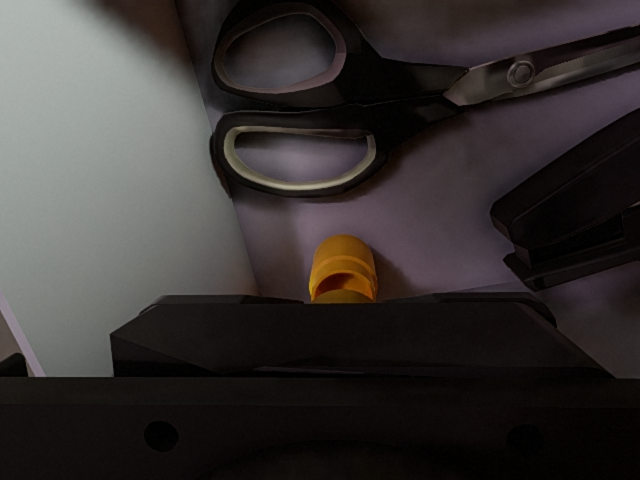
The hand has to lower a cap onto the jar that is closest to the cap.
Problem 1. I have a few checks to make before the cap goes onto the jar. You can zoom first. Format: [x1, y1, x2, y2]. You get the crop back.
[280, 230, 440, 390]
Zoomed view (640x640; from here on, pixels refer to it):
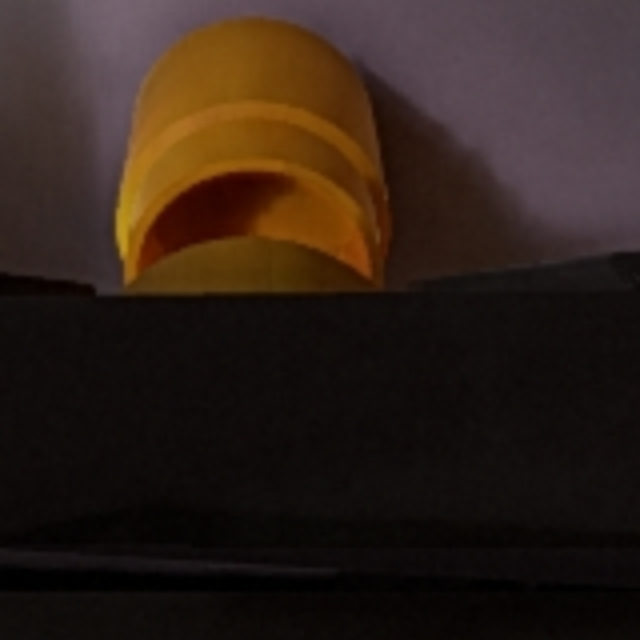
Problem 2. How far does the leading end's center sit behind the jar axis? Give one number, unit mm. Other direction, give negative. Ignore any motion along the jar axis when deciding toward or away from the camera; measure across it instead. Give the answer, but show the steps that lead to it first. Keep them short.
Leading end at (251, 392), jar at (252, 276)
Gap along the axis ≈ 19.8 mm
Pushed straight on, it lands at (251, 279)
Its miss has a component of 3.3 px away from the viewer
Scale that way ≈ 9.41 px/mm
Offset = 3.3 / 9.41 = 0.4 mm
=> 0.4
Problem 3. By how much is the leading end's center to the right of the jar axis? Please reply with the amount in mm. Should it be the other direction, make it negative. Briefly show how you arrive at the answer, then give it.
Leading end at (251, 392), jar at (252, 276)
Gap along the axis ≈ 19.8 mm
Pushed straight on, it lands at (251, 279)
Its miss has a component of 1.4 px to the left
Scale that way ≈ 10.58 px/mm
Offset = 1.4 / 10.58 = 0.1 mm
=> -0.1
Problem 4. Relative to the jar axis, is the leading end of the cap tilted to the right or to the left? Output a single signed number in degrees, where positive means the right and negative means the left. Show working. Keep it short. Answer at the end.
Leading end at (251, 392)
10 mm back along its center line: (251, 457)
If it were straight, that would be at (251, 461)
The difference has a component of 0.0 px to the left
At about 12.84 px/mm, that's 0.0 / 12.84 = 0.0 mm
Its back end leans asin(0.0 / 10) = 0° that way
=> 0
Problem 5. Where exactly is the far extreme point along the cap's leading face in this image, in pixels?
(252, 539)
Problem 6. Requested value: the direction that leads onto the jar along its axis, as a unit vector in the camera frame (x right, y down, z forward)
[0.05, -0.34, 0.94]
